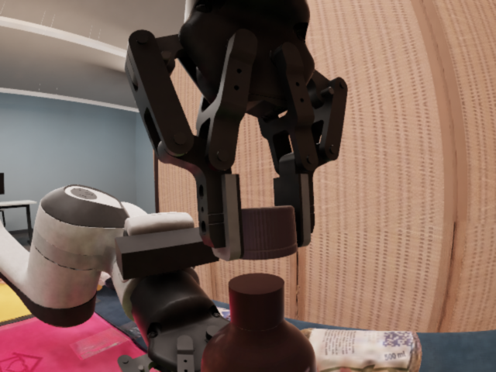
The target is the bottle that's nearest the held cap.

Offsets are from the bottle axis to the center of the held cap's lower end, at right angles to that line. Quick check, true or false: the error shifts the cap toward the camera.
False
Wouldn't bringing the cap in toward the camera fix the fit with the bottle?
Yes
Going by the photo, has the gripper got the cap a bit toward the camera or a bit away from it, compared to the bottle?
A bit away from the camera, 3 mm.
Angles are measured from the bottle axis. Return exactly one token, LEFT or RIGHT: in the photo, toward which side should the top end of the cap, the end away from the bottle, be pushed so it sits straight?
RIGHT
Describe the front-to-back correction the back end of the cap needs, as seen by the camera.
Leaning toward the camera
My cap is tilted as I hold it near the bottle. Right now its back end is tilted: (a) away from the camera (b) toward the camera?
a
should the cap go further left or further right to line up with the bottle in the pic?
further left
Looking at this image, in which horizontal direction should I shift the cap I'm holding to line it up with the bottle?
To the left.
